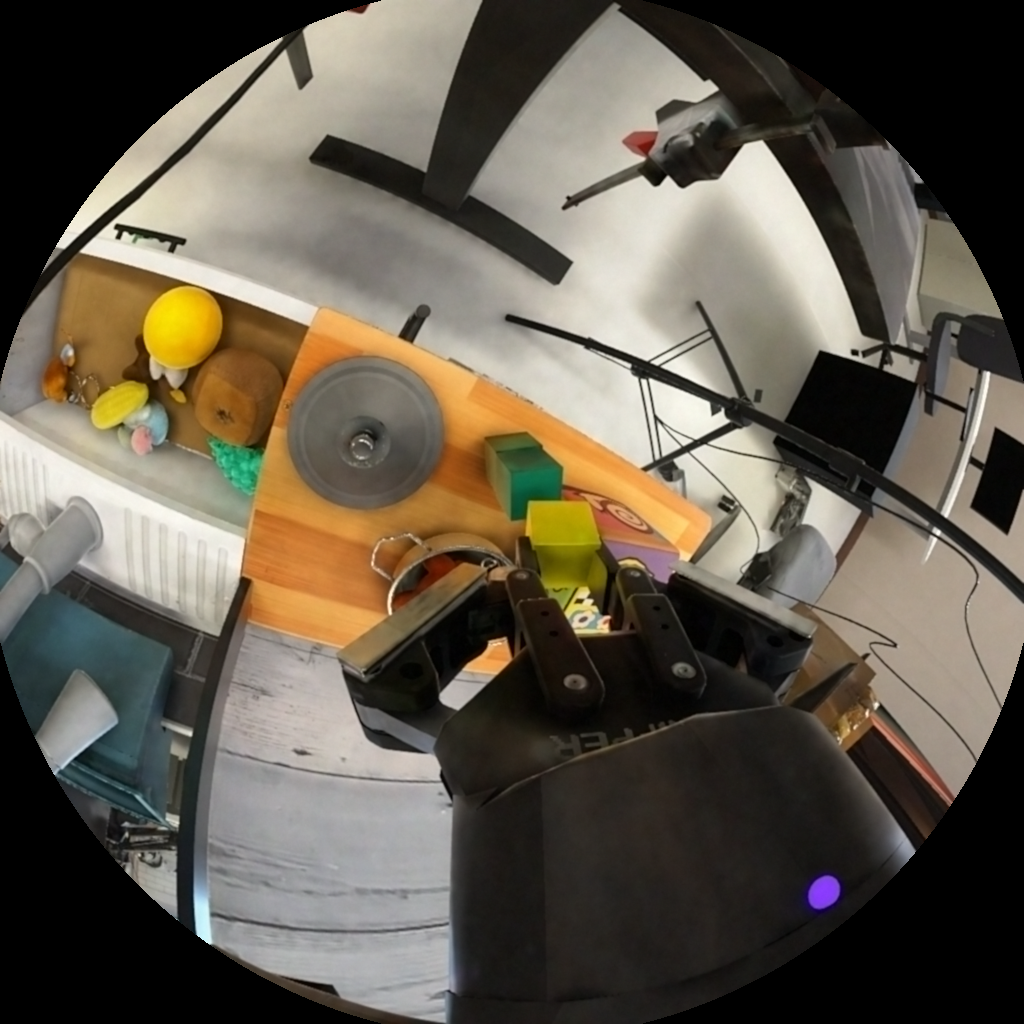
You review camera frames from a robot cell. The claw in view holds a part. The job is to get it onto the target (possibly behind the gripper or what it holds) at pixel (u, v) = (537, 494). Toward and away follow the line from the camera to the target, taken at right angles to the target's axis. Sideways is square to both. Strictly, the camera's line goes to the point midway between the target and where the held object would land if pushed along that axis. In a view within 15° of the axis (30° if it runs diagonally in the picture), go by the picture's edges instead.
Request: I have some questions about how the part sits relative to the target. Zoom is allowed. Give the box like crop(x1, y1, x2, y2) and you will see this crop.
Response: crop(470, 440, 630, 600)
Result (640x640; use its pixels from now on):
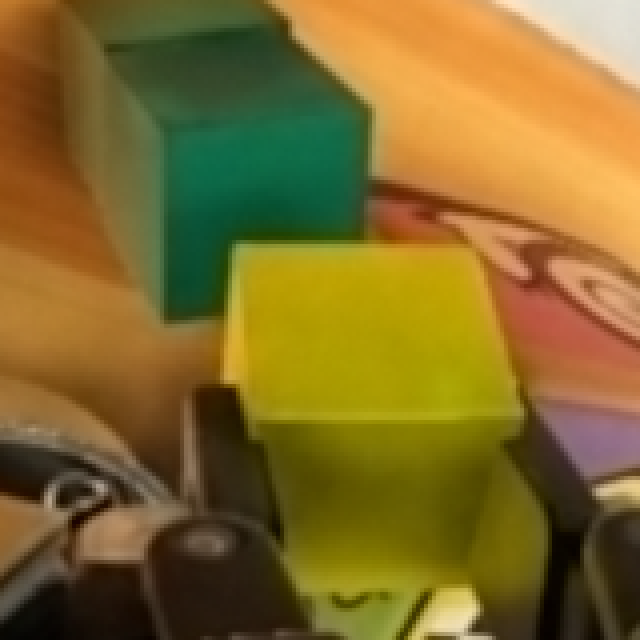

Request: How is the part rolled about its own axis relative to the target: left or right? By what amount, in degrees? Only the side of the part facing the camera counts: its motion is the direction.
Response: 0°

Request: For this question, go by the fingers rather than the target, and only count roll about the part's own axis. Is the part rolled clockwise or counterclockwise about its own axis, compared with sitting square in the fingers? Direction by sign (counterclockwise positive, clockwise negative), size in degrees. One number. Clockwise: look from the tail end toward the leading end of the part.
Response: -1

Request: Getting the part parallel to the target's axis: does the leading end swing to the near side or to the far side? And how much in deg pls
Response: 0°

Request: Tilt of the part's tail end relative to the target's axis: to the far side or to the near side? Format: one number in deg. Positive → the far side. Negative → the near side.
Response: 0

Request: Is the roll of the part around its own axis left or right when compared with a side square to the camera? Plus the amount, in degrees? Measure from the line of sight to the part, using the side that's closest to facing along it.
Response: 14° right

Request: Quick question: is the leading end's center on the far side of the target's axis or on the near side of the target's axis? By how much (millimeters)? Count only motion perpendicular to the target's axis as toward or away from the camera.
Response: 7.0 mm to the far side

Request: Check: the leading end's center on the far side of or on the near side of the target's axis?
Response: far side

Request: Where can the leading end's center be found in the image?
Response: x=341, y=337

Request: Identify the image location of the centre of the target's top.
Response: x=268, y=219

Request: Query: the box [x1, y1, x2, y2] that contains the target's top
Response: [160, 106, 378, 329]

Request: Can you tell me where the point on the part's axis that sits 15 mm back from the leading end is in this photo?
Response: x=357, y=424

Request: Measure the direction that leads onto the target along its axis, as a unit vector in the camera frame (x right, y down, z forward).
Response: [-0.30, -0.48, 0.83]

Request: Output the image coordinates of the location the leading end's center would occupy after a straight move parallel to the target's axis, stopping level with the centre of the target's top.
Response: x=283, y=262
